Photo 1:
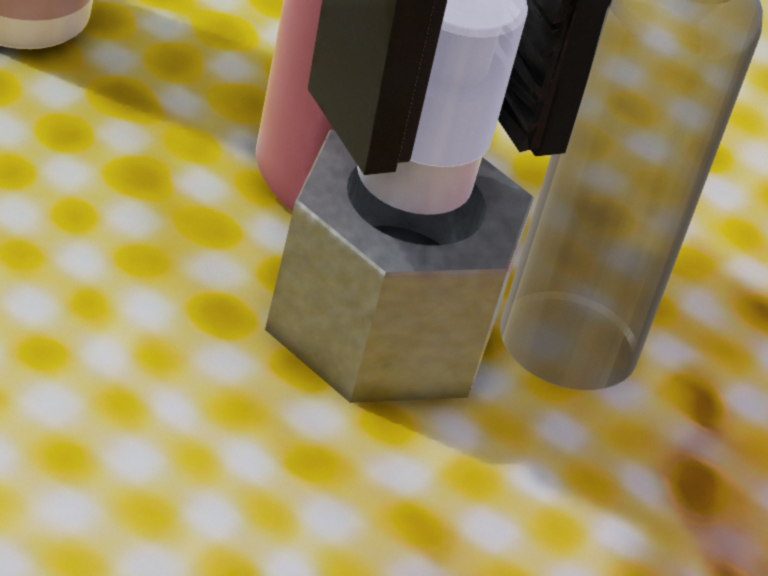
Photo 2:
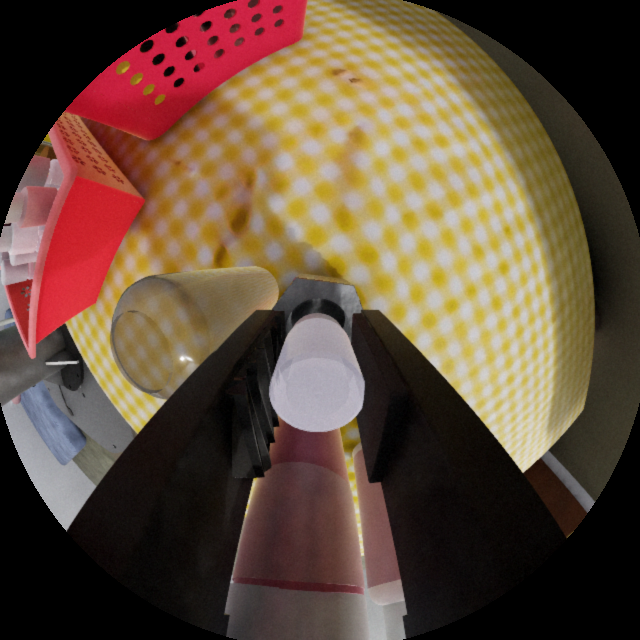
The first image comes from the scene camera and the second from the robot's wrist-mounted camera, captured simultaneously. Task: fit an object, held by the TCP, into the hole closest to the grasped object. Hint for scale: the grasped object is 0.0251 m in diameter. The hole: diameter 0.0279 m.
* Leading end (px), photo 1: [415, 175]
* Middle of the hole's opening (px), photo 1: [416, 197]
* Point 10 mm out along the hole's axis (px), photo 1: [427, 158]
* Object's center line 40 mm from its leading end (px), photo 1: [459, 13]
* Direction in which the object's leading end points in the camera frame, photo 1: [-0.20, 0.73, 0.66]
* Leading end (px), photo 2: [317, 339]
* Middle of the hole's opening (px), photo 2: [318, 330]
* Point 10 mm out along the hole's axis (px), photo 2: [318, 337]
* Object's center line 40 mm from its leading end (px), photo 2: [317, 388]
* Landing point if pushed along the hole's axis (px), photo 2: [317, 337]
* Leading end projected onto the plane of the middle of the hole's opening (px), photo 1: [412, 186]

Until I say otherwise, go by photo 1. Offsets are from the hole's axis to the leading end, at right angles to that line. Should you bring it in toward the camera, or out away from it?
In toward the camera

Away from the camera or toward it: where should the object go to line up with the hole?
Toward it

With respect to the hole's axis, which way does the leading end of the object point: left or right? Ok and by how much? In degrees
0°

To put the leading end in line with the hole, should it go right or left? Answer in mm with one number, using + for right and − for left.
1.5
